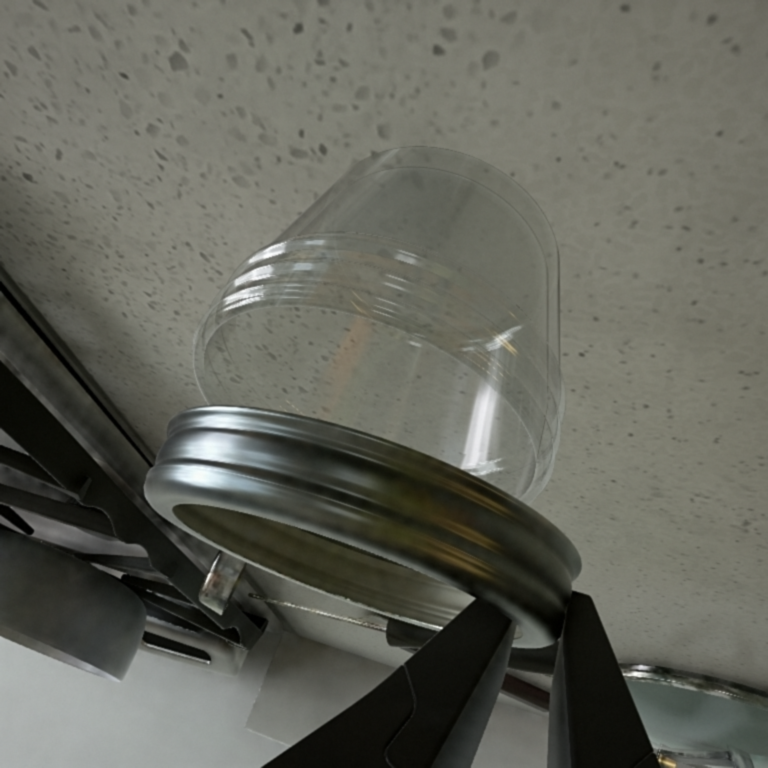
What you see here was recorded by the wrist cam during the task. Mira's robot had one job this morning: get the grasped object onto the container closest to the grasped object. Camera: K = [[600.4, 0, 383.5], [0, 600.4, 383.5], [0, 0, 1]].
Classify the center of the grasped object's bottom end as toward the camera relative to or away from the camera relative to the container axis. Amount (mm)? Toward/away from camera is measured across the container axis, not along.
Away, 4.6 mm
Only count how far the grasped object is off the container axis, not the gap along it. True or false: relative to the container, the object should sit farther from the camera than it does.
False
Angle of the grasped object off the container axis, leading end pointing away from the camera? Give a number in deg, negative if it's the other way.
-9
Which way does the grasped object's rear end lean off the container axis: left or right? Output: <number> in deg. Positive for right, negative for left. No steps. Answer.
2
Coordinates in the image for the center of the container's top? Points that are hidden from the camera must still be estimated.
(359, 435)
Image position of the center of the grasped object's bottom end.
(366, 508)
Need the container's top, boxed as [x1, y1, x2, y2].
[190, 297, 548, 528]
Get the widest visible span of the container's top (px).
380 px
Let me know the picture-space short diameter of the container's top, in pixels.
191 px
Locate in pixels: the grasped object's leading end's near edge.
(403, 442)
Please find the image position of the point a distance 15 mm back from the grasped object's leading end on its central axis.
(343, 577)
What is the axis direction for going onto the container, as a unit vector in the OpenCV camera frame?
[0.32, -0.76, 0.56]
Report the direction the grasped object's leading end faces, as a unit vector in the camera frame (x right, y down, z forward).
[0.31, -0.84, 0.43]
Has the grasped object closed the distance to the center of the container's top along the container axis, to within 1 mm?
No
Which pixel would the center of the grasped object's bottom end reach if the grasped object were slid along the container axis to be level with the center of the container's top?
(386, 457)
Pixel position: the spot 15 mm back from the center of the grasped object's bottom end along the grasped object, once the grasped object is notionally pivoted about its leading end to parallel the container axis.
(341, 573)
